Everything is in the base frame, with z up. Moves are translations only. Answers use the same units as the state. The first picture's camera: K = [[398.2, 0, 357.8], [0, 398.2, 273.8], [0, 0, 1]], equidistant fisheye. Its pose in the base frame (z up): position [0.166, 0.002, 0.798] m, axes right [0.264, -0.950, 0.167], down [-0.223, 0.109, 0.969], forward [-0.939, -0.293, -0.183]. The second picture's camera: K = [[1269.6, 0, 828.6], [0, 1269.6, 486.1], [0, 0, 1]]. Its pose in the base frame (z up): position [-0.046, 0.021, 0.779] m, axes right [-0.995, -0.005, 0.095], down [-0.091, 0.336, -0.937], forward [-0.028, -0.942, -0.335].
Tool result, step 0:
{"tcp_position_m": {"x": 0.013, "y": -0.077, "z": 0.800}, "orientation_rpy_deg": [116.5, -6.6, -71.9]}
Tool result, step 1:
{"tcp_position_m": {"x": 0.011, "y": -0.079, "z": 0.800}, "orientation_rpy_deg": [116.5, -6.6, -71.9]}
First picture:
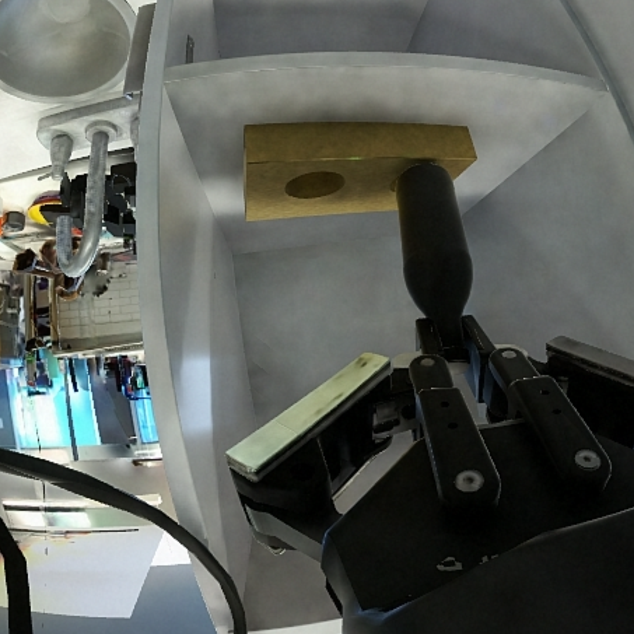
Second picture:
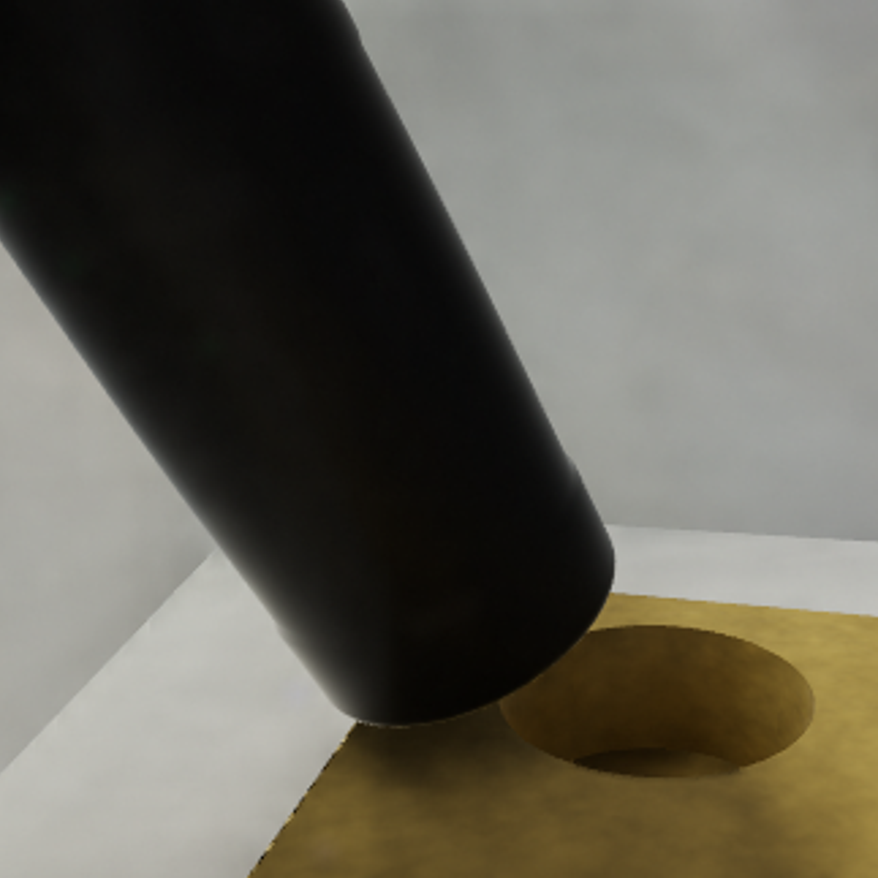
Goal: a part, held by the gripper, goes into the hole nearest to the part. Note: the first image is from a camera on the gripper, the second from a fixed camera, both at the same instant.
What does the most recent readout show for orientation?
[116.5, -6.6, -71.9]

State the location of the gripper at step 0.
{"x": 0.013, "y": -0.077, "z": 0.800}
